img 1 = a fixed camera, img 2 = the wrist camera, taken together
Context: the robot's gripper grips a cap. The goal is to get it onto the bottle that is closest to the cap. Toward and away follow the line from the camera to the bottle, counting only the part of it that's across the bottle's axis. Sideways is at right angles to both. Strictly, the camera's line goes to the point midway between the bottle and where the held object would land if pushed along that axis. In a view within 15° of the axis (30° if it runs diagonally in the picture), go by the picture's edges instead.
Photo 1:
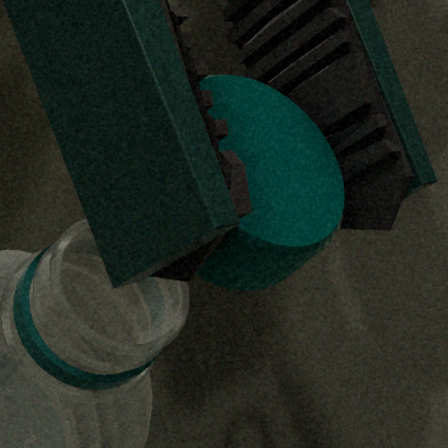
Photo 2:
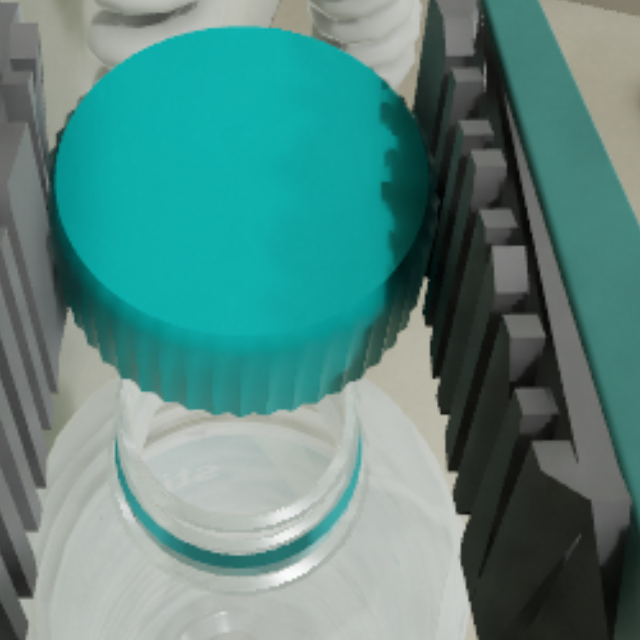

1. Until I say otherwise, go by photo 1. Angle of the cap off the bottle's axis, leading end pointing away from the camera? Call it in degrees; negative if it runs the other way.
0.5
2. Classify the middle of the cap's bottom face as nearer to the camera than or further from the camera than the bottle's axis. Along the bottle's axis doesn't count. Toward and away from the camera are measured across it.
nearer
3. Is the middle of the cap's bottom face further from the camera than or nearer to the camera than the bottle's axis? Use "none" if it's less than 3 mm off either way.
none
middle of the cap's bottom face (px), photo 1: [222, 197]
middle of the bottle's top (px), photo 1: [124, 280]
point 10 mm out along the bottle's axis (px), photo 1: [150, 255]
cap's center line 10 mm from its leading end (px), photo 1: [258, 163]
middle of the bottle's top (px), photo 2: [237, 403]
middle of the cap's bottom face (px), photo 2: [240, 242]
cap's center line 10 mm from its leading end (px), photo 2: [241, 179]
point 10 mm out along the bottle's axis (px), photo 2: [236, 368]
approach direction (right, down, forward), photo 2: [0.02, 0.57, 0.82]
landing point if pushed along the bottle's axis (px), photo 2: [241, 389]
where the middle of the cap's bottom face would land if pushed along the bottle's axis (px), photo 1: [126, 289]
